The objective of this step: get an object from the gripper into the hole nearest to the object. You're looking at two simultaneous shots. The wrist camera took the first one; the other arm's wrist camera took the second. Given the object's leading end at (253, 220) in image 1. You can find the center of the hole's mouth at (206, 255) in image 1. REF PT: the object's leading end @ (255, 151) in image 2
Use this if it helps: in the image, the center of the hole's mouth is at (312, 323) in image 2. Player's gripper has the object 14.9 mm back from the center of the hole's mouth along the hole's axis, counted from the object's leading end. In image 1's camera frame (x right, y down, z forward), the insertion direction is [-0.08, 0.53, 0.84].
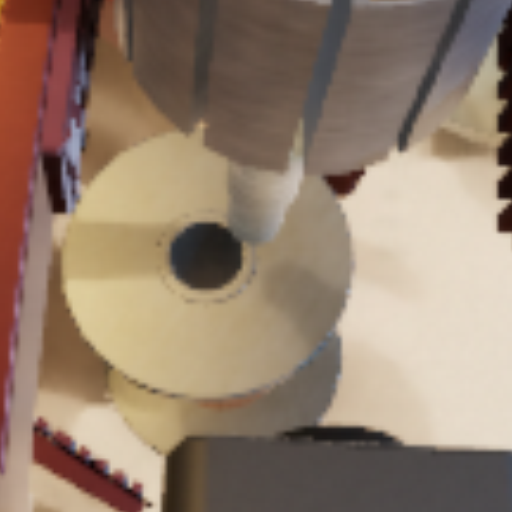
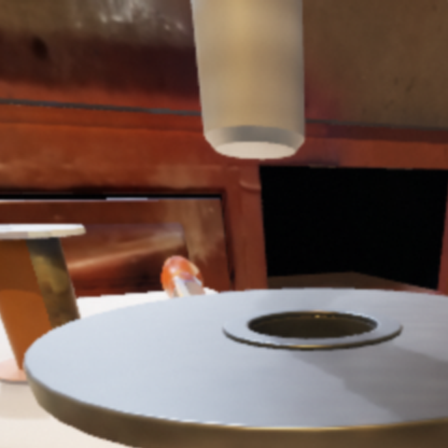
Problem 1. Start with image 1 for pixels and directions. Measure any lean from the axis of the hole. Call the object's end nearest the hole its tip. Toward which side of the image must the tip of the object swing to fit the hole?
Right

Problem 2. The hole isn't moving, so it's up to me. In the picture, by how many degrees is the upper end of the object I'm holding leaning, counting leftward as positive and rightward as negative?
-5.2°

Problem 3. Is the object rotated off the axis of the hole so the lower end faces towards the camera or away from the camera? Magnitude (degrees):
away, 4.1°

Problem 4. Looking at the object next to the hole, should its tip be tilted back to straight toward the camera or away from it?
Its tip should be tilted back toward the camera.
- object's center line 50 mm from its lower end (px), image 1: (279, 102)
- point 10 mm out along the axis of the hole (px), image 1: (203, 235)
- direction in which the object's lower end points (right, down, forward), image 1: [-0.18, 0.48, 0.86]
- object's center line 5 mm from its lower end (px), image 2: (252, 86)
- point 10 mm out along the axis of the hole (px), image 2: (310, 210)
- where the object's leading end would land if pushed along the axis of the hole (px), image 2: (266, 310)
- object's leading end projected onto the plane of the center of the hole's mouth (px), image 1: (255, 251)
